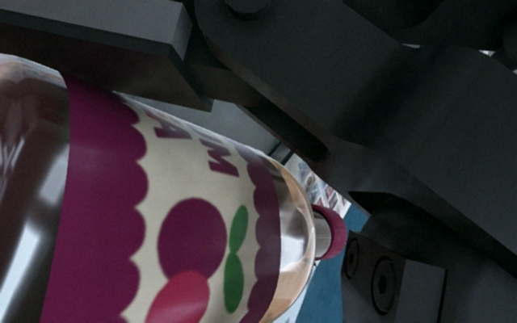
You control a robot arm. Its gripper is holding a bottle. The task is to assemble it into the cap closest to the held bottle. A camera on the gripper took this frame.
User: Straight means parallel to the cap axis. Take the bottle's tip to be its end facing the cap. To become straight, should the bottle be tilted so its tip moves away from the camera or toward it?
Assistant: It should be tilted so its tip moves toward the camera.

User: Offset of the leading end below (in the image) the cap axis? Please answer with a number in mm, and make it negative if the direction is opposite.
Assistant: 1.7

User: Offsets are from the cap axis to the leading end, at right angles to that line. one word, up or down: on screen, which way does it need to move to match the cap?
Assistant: up

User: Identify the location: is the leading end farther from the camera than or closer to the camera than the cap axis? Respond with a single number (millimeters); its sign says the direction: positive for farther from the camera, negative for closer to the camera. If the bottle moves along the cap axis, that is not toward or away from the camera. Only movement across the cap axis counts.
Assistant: -2.3
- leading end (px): (308, 234)
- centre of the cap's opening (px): (308, 231)
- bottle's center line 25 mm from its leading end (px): (284, 234)
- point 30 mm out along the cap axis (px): (277, 231)
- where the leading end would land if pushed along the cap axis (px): (312, 234)
